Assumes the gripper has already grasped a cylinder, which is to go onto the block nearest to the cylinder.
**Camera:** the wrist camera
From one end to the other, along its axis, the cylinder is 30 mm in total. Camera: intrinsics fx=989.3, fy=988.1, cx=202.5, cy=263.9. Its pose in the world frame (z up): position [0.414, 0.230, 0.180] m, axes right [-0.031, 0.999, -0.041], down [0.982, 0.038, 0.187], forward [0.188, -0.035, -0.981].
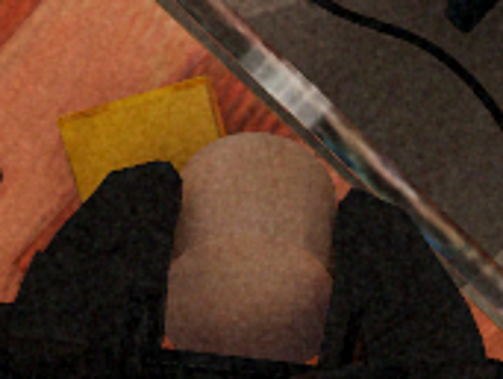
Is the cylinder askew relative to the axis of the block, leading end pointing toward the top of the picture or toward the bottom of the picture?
Up
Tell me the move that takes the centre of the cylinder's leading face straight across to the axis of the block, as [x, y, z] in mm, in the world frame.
[-4.4, -19.6, 0.0]
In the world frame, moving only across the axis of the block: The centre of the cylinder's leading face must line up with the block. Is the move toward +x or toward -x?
-x
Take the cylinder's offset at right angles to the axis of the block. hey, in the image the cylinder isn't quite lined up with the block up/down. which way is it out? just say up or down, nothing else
down
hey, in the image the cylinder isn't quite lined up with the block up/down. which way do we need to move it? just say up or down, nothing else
up
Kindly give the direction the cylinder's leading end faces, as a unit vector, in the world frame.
[-0.44, 0.03, -0.90]
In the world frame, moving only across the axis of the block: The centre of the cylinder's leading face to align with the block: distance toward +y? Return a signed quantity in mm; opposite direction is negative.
-19.6
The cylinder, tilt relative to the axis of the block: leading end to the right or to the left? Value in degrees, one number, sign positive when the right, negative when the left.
2.3
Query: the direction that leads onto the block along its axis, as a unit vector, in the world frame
[0.00, 0.00, -1.00]
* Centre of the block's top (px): (149, 169)
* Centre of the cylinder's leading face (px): (254, 202)
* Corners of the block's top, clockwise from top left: (53, 117), (205, 74), (245, 220), (95, 259)
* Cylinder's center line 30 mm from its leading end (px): (247, 309)
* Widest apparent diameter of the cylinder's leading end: 163 px
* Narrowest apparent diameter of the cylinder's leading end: 136 px
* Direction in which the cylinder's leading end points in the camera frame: [0.08, -0.60, 0.80]
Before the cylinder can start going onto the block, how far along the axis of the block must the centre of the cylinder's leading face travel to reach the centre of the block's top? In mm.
Can't tell exactly when looking along the axis: probably 0 to 15 mm. A side view would help.
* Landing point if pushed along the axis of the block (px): (254, 196)
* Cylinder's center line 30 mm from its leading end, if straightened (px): (256, 227)
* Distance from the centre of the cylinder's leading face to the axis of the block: 20.1 mm
